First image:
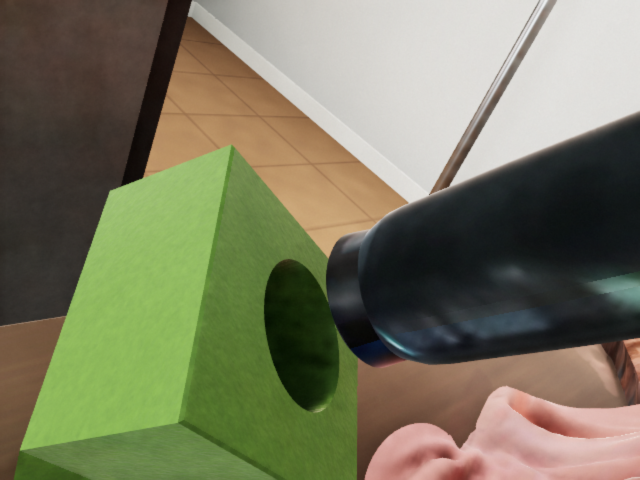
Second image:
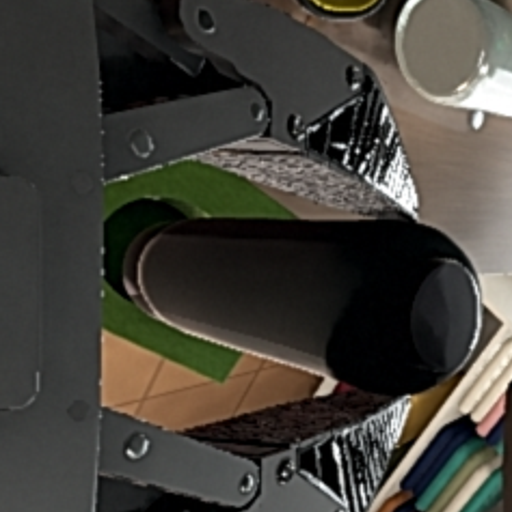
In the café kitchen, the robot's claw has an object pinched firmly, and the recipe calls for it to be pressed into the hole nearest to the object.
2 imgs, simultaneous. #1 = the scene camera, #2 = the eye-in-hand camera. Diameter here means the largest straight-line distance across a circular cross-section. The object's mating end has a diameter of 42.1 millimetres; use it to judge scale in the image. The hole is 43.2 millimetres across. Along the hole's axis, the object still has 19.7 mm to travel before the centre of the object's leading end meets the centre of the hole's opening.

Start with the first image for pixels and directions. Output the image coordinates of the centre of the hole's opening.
(305, 333)

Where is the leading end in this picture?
(366, 299)

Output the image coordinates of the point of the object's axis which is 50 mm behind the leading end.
(548, 250)

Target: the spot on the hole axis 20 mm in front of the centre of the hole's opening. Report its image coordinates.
(370, 318)

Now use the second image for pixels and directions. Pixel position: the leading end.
(180, 272)

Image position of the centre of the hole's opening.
(166, 254)

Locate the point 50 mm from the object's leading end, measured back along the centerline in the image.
(263, 285)

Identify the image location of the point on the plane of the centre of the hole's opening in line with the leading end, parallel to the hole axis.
(164, 268)

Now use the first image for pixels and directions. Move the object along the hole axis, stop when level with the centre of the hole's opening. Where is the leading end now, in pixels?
(302, 314)

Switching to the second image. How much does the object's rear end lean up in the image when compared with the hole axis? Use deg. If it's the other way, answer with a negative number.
-2

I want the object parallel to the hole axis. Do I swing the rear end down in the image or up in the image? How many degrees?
Up, 2°

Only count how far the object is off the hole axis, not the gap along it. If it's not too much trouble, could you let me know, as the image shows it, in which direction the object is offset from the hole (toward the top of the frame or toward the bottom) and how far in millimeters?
Toward the bottom of the frame, 5.2 mm

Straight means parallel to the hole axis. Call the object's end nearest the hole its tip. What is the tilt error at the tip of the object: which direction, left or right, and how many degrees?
Left, 11°
